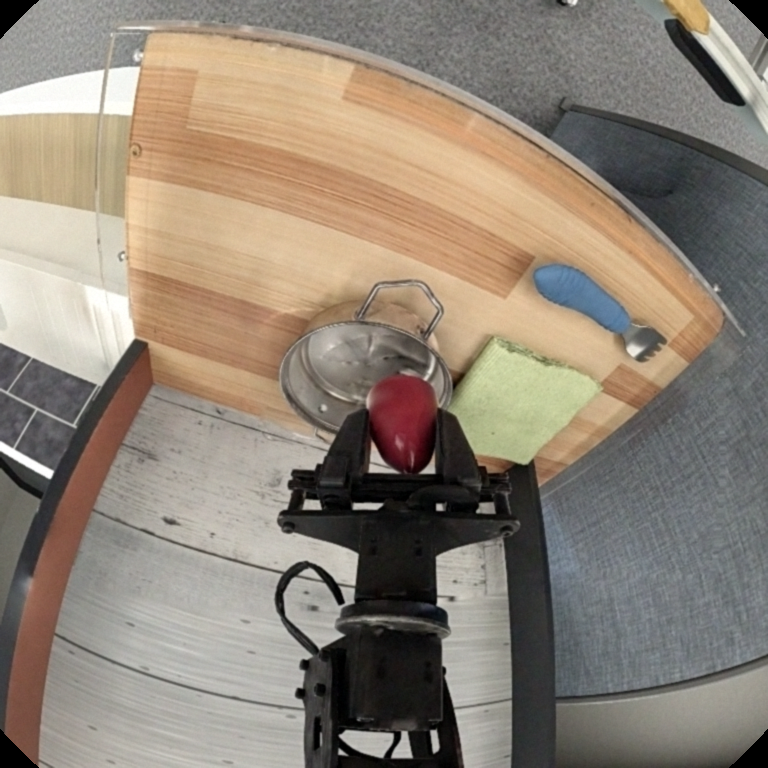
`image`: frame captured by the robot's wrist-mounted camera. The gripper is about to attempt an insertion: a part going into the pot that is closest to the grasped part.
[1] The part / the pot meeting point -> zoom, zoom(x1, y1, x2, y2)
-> zoom(190, 170, 630, 610)
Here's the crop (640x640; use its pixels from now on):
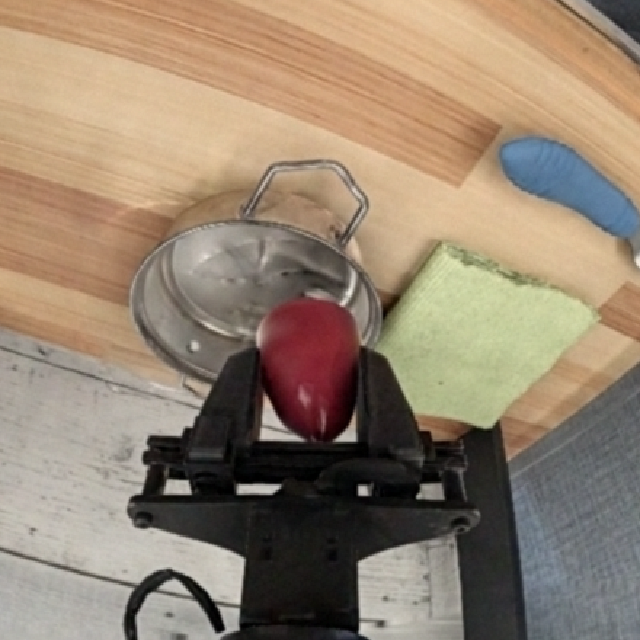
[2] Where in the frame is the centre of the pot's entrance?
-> (255, 323)
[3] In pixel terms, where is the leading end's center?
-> (309, 338)
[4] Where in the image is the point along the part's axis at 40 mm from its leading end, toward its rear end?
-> (308, 422)
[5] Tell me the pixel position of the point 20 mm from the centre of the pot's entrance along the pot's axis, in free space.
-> (250, 364)
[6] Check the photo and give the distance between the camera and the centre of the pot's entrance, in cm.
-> 19.8 cm
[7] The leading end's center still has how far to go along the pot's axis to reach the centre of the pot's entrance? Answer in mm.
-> 2 mm
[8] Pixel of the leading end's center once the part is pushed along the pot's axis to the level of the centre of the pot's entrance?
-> (309, 333)
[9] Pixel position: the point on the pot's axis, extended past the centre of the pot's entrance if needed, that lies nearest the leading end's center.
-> (254, 327)
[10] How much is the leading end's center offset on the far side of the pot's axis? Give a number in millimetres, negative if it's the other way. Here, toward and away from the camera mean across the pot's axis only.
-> 4
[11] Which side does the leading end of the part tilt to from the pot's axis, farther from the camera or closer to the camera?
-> farther
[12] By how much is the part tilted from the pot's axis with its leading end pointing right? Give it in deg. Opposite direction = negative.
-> 0.1
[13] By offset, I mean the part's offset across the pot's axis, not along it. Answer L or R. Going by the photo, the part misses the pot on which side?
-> R
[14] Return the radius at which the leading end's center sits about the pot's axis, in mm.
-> 21 mm
